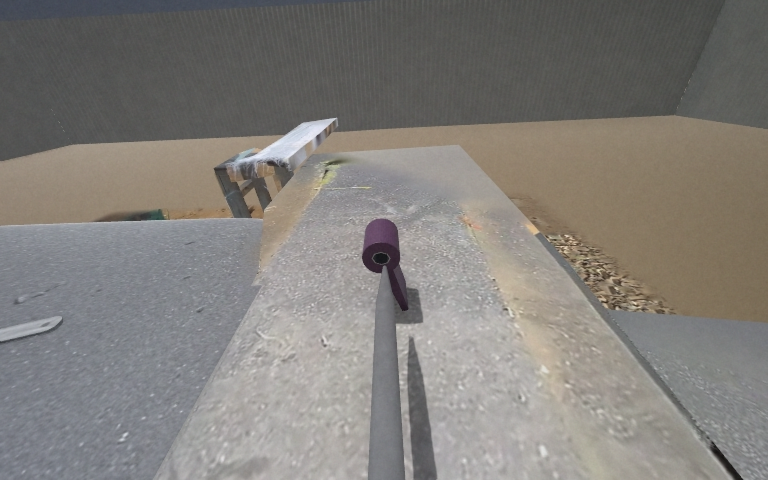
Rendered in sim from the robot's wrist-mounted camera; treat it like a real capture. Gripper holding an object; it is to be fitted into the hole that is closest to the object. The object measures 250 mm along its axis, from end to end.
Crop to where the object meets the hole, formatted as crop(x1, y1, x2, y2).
crop(330, 210, 430, 310)
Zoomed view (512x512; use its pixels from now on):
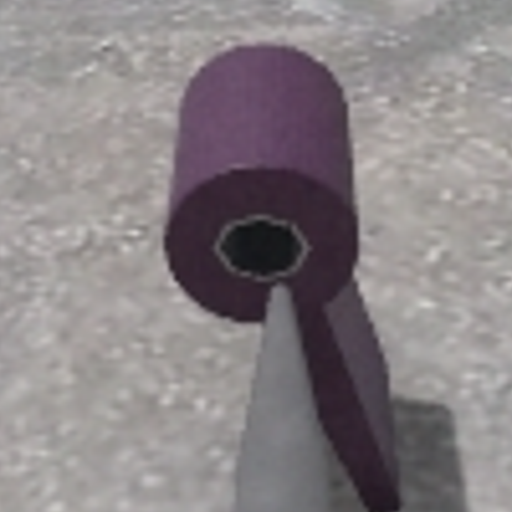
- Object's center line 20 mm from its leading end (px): [281, 429]
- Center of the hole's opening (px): [262, 248]
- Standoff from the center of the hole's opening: 10 mm

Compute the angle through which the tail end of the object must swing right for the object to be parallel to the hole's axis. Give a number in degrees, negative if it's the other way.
0

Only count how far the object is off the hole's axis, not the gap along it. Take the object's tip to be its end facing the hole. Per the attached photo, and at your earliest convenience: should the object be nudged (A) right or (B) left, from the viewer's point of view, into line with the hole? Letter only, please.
B

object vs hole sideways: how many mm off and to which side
2 mm, right
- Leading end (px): [280, 292]
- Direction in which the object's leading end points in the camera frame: [0.00, -0.52, 0.86]
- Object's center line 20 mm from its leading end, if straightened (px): [281, 428]

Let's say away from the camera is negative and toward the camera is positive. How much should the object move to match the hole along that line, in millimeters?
-2 mm

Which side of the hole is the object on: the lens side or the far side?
the lens side
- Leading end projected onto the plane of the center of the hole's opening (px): [280, 234]

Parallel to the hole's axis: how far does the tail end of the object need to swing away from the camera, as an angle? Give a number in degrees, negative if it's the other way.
0
